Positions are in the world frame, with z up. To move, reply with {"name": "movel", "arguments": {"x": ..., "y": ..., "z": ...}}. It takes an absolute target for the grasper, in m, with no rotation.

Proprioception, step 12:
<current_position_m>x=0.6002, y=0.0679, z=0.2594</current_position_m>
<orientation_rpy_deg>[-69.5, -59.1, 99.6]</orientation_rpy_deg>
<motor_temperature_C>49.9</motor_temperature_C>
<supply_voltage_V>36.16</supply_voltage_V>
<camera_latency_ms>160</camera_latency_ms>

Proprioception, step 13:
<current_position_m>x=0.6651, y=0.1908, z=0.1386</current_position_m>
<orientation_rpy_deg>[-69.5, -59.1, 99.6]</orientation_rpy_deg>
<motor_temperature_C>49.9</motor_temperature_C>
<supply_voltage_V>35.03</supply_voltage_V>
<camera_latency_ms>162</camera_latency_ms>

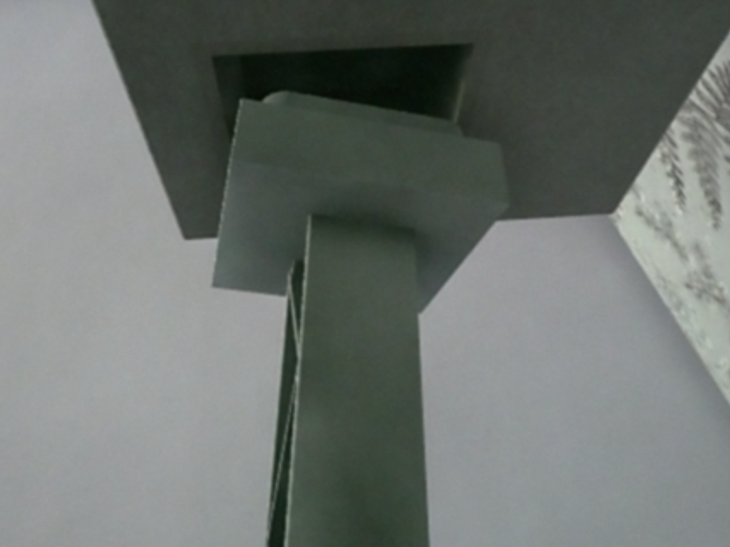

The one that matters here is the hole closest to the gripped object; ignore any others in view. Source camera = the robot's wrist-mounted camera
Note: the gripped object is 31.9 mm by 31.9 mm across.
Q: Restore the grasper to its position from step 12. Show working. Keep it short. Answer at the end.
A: Now at x=0.6651, y=0.1908, z=0.1386
Move by x=-0.0649, y=-0.1229, z=0.1208
x: 0.6651 - 0.0649 = 0.6002
y: 0.1908 - 0.1229 = 0.0679
z: 0.1386 + 0.1208 = 0.2594
Answer: {"name": "movel", "arguments": {"x": 0.6002, "y": 0.0679, "z": 0.2594}}
